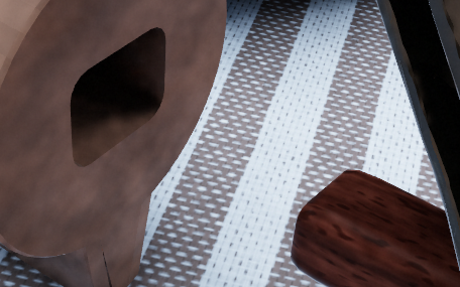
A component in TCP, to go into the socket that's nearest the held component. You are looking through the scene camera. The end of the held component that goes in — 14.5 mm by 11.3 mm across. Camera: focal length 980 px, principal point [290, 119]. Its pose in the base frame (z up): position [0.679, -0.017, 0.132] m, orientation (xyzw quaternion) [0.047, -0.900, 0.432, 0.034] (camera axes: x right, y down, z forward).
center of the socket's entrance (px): [120, 96]
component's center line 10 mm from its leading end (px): [381, 246]
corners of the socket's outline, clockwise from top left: [69, 81], [166, 19], [163, 109], [73, 176]
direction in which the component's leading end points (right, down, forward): [-0.83, -0.40, 0.40]
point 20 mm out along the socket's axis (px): [233, 156]
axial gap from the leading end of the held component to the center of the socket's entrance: 33.3 mm
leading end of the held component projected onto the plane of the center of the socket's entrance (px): [124, 110]
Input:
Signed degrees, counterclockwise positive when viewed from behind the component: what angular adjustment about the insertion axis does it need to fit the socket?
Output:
+7
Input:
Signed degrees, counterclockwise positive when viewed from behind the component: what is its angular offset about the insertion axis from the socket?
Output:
-7
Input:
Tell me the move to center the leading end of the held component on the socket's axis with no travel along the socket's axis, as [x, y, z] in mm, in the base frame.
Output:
[0.4, 0.6, 2.9]
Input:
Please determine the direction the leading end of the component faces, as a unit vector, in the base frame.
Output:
[0.86, -0.51, -0.03]
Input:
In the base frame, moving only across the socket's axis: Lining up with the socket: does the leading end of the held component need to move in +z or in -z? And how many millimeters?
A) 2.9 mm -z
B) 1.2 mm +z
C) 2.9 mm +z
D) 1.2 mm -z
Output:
C
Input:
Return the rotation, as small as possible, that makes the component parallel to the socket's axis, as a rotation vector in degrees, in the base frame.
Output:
[-1, -1, 1]
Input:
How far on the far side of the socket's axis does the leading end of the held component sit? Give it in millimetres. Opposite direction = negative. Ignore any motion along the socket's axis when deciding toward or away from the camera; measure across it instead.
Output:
2.6
